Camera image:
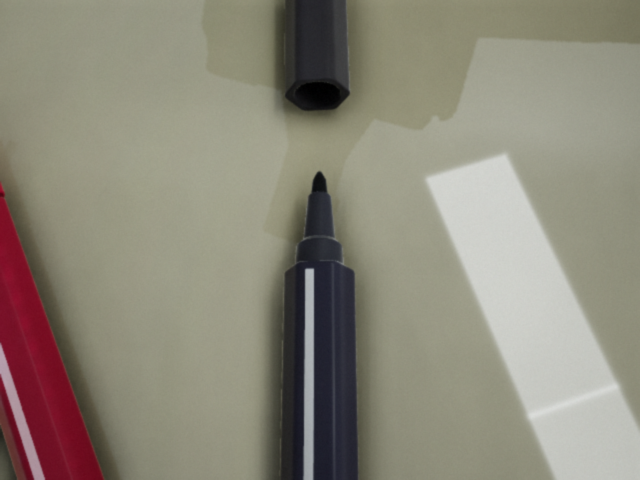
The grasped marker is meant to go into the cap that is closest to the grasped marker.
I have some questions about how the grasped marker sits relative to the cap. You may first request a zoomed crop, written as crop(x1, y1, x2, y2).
crop(150, 20, 520, 390)
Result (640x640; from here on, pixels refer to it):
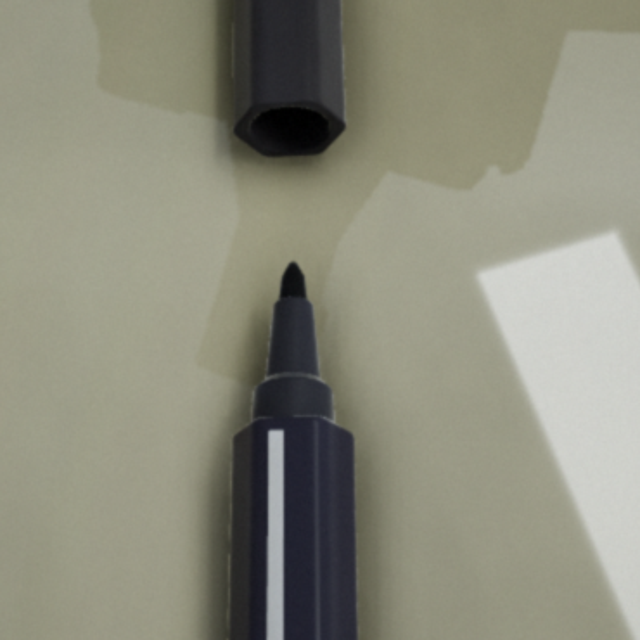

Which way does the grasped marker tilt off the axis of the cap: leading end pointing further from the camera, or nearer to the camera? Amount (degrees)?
0°

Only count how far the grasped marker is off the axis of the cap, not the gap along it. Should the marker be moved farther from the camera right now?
Yes

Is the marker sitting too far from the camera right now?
No

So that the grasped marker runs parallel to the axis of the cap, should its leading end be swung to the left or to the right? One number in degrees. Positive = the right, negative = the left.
-1

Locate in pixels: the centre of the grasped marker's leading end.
(293, 261)

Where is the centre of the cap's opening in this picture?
(289, 130)

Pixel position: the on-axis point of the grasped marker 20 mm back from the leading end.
(293, 460)

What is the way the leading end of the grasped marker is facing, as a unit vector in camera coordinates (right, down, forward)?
[0.00, -0.92, 0.38]

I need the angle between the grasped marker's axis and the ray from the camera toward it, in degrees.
62°

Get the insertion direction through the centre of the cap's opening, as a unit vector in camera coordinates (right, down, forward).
[-0.02, -0.92, 0.38]

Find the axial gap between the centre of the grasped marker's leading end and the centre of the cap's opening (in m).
0.0163 m

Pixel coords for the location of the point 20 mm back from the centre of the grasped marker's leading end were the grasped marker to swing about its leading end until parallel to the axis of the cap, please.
(297, 460)

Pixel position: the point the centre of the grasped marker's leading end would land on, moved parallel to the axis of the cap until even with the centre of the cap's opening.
(290, 117)

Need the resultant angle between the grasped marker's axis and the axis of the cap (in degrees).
1°
